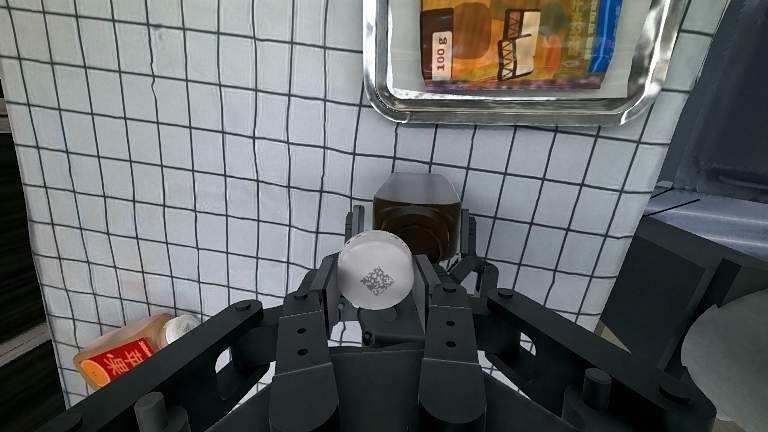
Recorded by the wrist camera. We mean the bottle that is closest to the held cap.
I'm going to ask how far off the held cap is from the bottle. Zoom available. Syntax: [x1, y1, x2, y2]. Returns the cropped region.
[270, 160, 470, 360]
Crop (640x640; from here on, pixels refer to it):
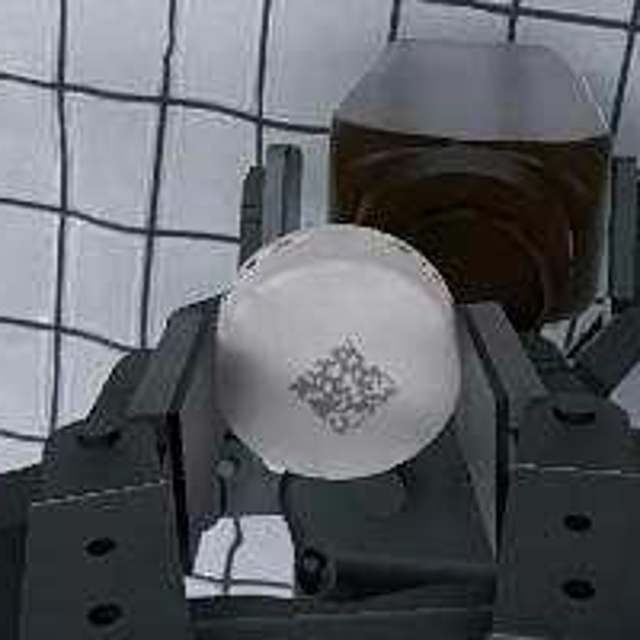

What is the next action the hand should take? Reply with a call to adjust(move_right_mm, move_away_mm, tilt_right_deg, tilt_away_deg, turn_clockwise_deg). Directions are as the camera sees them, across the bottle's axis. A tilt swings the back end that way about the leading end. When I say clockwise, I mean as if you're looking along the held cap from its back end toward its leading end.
adjust(19.9, -0.3, -9, -3, 0)
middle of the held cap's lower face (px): [337, 334]
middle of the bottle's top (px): [461, 295]
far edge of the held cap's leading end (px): [322, 435]
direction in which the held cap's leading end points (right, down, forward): [-0.04, -0.35, 0.94]
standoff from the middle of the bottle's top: 23.7 mm
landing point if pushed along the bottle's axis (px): [354, 279]
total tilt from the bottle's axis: 9.1°
